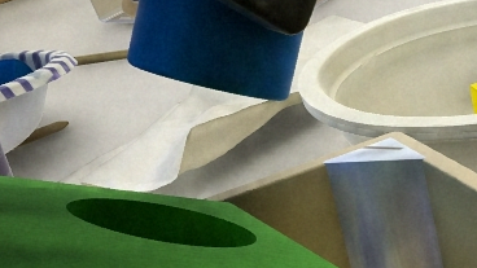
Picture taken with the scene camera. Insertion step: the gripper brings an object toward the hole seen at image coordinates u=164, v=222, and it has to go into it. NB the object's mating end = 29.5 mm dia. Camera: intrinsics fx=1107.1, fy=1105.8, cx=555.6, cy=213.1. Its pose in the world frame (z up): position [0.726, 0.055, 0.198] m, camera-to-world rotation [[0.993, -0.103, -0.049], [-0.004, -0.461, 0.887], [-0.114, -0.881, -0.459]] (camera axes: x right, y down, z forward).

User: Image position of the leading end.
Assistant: (208, 82)

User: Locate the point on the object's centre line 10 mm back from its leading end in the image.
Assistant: (220, 30)

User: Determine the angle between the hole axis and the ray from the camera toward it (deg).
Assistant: 78

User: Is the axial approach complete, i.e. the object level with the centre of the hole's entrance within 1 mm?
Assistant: no

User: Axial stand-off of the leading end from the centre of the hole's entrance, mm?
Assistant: 22.1 mm

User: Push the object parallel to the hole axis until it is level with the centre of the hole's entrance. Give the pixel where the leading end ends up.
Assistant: (185, 196)

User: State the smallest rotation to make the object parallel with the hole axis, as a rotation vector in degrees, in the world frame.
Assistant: [0, -1, 0]

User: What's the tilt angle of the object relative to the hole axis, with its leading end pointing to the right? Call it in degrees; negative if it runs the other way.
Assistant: -1

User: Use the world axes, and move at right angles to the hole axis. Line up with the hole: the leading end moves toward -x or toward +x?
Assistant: +x

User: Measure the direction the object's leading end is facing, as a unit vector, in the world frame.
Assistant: [-0.35, -0.34, -0.87]

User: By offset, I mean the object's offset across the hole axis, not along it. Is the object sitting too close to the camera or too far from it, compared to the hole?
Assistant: Too far

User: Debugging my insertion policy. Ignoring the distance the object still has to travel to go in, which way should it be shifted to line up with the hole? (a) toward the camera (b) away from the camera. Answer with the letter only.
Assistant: a

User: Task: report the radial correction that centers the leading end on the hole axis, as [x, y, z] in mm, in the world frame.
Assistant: [6.1, -25.4, 7.3]

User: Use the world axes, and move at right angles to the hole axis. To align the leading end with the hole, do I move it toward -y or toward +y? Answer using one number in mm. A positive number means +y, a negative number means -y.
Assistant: -25.4
